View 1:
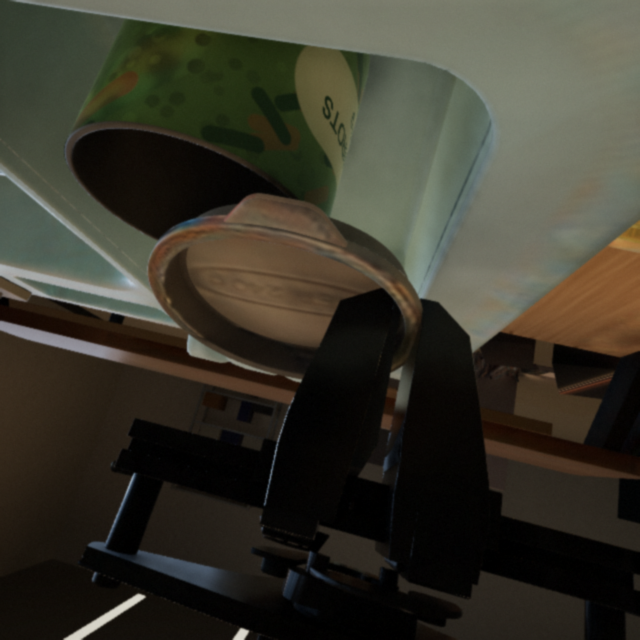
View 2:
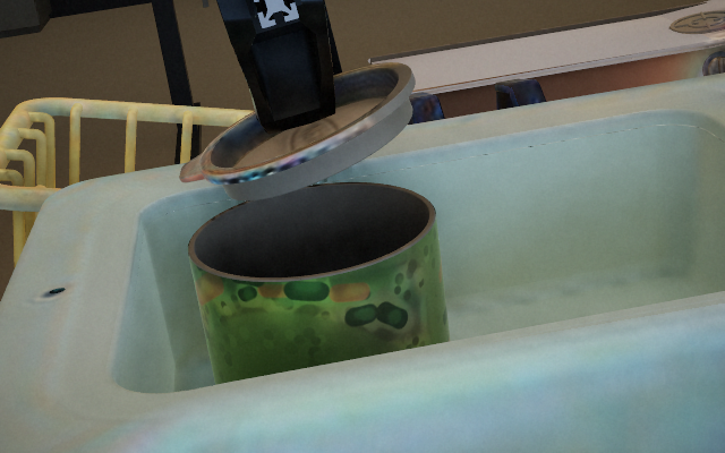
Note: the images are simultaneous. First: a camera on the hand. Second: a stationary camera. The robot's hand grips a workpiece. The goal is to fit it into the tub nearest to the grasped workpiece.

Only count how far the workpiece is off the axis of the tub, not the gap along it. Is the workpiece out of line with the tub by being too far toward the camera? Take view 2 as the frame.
No
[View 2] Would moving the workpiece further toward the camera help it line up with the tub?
Yes
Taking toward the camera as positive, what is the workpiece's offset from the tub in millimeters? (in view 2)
-26.5 mm
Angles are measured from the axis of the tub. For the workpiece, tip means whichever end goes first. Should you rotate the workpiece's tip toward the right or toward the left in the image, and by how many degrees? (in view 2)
Toward the left, 15°
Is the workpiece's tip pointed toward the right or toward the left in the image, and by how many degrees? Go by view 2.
Toward the right, 15°
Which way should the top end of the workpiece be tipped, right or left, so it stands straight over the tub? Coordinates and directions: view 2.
It should be tipped right.
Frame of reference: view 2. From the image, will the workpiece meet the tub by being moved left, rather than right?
Yes
